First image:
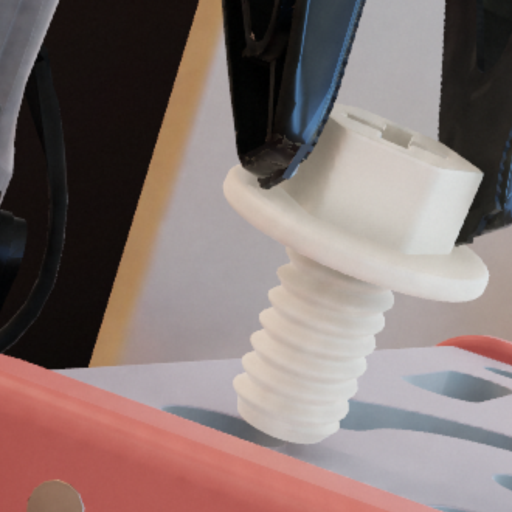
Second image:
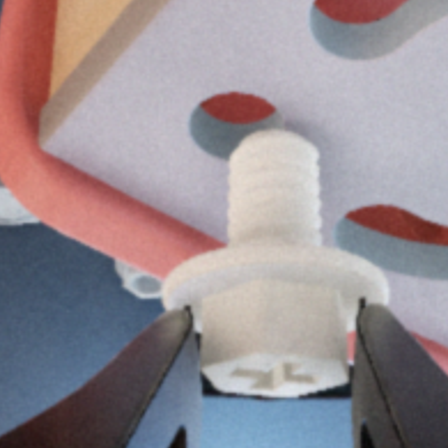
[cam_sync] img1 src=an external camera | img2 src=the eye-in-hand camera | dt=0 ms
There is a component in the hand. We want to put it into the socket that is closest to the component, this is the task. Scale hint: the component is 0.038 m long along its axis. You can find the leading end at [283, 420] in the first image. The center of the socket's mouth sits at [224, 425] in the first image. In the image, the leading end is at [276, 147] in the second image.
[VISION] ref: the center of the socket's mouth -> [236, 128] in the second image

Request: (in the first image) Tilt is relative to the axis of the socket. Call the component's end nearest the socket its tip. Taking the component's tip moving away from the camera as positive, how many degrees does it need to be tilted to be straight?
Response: -11°

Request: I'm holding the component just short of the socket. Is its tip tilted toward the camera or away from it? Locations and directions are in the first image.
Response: Away from the camera.

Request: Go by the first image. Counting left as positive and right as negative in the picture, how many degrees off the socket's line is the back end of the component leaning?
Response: -4°

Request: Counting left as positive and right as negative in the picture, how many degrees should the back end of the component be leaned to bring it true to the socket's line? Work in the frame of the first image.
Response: 4°

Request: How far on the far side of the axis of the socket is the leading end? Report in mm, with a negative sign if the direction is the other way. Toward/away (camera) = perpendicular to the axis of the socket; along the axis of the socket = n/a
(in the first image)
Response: +0.2

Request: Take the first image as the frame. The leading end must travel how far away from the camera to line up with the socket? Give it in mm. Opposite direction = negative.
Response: -0.2

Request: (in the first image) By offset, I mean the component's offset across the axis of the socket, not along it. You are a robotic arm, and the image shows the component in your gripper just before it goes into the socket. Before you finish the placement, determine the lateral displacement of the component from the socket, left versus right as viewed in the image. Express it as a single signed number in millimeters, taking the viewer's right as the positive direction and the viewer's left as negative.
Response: +6.7 mm

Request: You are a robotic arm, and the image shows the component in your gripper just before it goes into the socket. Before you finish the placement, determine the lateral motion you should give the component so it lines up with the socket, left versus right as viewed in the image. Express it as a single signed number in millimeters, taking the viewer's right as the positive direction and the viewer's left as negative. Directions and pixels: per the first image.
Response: -6.7 mm
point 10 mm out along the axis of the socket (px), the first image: [248, 348]
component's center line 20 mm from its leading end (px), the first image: [342, 276]
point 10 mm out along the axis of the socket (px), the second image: [234, 173]
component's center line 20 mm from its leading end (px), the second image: [277, 260]
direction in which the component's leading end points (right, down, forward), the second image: [-0.01, -0.77, 0.64]
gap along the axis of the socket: 2.6 mm
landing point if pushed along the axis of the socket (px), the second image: [276, 136]
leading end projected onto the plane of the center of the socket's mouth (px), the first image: [277, 440]

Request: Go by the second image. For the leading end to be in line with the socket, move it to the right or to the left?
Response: left

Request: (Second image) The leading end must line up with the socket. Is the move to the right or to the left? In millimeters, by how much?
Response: left, 6.5 mm
